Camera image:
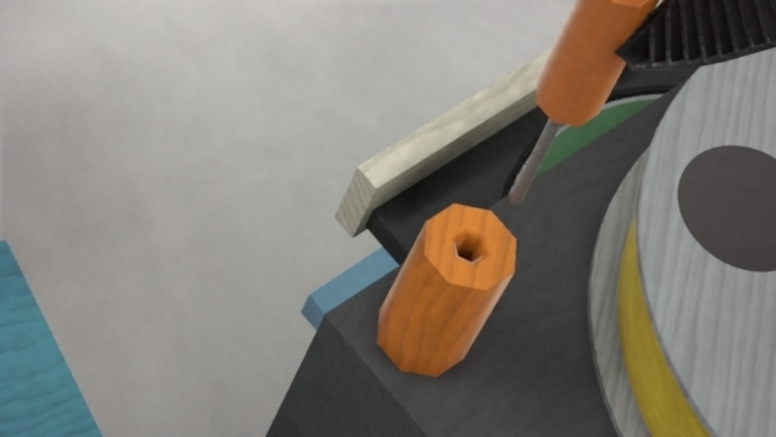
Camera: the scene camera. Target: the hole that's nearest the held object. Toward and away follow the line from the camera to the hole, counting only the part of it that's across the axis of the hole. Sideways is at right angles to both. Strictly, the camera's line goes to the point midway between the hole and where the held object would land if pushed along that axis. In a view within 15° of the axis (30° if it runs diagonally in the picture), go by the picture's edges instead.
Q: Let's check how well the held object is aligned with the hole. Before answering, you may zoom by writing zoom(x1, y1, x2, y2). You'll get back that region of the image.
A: zoom(410, 90, 600, 280)
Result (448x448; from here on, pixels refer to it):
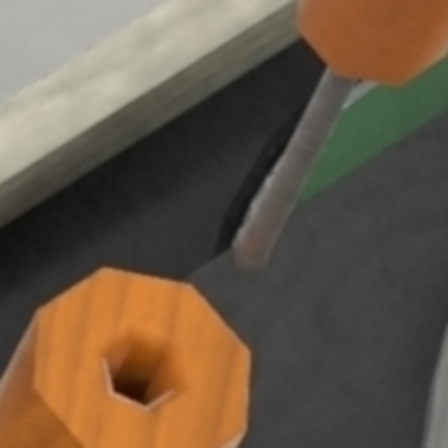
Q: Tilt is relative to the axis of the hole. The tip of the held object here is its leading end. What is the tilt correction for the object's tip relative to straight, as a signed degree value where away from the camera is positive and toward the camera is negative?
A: -5°
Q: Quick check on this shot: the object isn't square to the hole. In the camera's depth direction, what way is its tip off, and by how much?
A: Away from the camera, 5°
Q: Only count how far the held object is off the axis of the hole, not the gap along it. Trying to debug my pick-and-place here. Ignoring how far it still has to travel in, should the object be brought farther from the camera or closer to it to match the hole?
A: Closer
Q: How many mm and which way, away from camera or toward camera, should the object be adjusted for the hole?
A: 7.2 mm toward the camera.
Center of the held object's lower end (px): (247, 261)
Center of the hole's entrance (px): (142, 369)
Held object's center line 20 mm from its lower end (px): (296, 164)
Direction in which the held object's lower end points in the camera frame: [-0.19, 0.45, 0.87]
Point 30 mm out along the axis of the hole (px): (228, 212)
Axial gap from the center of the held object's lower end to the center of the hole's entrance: 14.6 mm
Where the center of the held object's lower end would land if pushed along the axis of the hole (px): (205, 336)
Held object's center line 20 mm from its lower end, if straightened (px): (307, 154)
